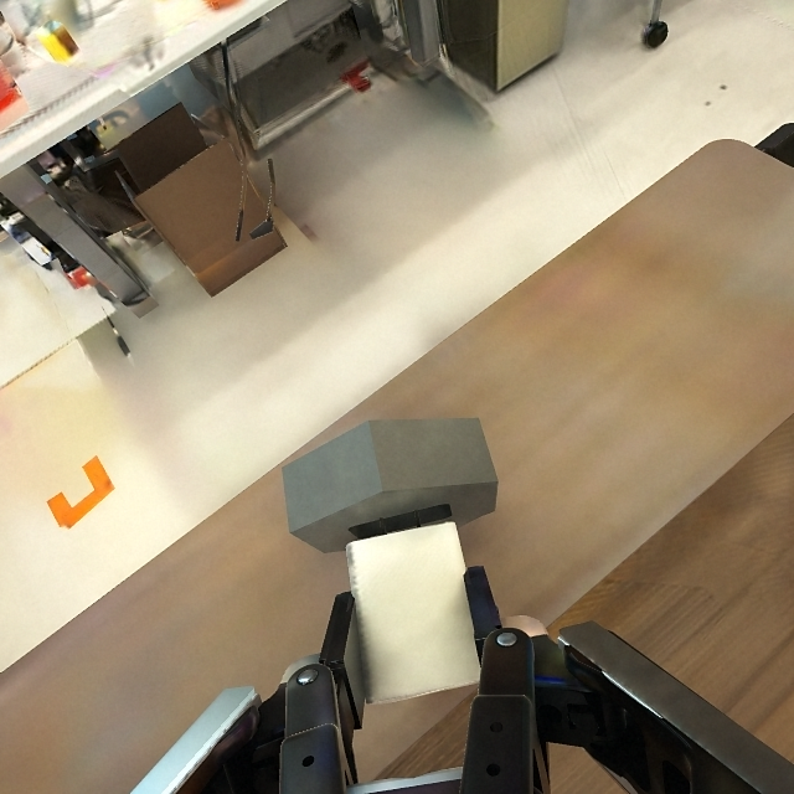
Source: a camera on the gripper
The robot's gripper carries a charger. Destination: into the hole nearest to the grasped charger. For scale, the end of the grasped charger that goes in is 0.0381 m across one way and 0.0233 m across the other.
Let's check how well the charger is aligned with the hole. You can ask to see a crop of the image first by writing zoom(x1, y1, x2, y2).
zoom(250, 360, 580, 690)
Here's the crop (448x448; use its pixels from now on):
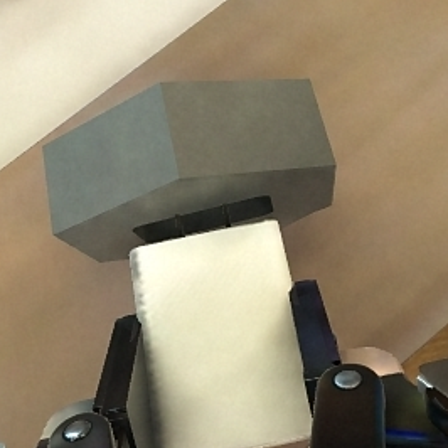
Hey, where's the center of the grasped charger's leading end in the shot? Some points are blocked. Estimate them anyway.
(201, 211)
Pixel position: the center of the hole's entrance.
(205, 220)
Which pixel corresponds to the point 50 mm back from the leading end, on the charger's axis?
(240, 419)
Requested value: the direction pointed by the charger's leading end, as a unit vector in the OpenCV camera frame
[-0.18, -0.84, 0.51]
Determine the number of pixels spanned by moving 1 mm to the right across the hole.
3.5
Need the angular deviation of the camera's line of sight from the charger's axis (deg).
72°
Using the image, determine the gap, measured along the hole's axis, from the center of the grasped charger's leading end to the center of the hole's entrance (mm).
0.4 mm
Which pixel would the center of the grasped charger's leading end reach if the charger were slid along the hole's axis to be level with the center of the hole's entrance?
(201, 210)
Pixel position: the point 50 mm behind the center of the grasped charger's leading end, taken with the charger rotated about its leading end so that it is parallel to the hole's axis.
(245, 418)
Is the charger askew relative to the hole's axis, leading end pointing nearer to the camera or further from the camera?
further
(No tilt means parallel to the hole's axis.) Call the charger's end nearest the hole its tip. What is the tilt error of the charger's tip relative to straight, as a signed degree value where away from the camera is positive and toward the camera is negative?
+4°
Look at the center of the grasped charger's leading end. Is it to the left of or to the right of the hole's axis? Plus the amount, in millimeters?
left, 0.5 mm
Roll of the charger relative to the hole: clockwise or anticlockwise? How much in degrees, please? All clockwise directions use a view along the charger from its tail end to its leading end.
clockwise, 2°
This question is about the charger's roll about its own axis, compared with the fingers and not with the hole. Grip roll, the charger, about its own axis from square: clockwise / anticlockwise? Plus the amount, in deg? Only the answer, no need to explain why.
clockwise, 2°
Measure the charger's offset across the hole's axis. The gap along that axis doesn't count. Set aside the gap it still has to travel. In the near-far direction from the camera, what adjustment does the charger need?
Move it farther from the camera.
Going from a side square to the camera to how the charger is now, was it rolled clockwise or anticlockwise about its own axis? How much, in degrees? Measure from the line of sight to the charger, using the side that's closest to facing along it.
anticlockwise, 4°
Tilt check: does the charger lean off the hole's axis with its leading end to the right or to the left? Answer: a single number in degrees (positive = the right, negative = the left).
1
